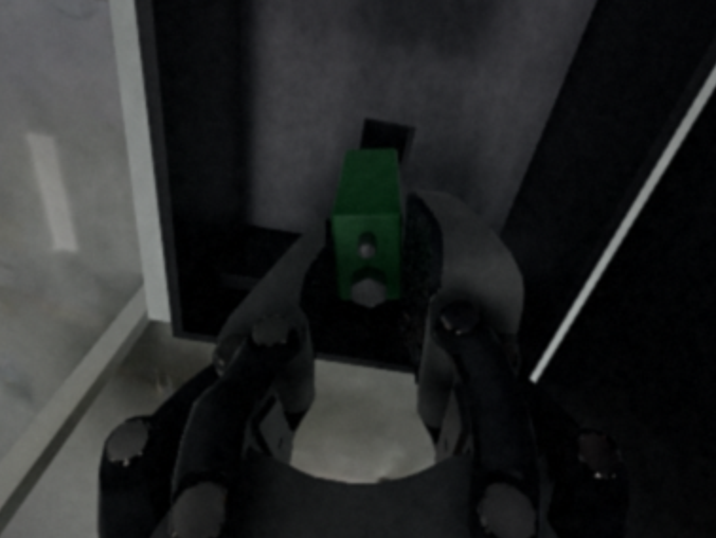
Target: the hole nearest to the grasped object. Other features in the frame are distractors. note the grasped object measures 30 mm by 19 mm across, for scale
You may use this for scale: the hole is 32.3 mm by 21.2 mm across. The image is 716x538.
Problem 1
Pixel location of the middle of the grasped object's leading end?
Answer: (372, 186)

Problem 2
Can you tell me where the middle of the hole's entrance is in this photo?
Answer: (382, 160)

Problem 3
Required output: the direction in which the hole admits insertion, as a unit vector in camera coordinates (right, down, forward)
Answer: [0.04, -0.54, 0.84]

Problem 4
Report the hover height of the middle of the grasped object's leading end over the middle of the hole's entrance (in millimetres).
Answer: 20.6 mm

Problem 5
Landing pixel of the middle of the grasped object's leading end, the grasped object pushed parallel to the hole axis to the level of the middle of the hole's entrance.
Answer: (373, 165)

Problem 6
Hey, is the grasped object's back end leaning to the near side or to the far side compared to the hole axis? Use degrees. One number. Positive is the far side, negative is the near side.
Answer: 0

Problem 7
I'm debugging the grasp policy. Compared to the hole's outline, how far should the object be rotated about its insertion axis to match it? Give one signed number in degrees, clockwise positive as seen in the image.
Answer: 12°

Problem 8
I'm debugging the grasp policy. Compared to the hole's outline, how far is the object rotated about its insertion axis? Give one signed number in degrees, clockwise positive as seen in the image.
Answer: -12°

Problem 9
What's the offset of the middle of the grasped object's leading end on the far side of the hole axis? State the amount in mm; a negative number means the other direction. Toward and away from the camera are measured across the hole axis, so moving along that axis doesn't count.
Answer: 2.6

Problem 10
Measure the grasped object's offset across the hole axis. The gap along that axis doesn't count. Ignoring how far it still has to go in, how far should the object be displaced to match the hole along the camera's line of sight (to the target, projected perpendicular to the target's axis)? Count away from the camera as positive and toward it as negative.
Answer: -2.6 mm

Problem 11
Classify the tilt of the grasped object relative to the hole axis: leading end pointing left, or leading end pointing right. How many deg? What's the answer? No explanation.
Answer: left, 1 degree

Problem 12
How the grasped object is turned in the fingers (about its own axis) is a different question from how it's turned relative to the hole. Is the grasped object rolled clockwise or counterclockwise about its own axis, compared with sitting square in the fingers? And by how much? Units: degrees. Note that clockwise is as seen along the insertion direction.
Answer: counterclockwise, 2 degrees
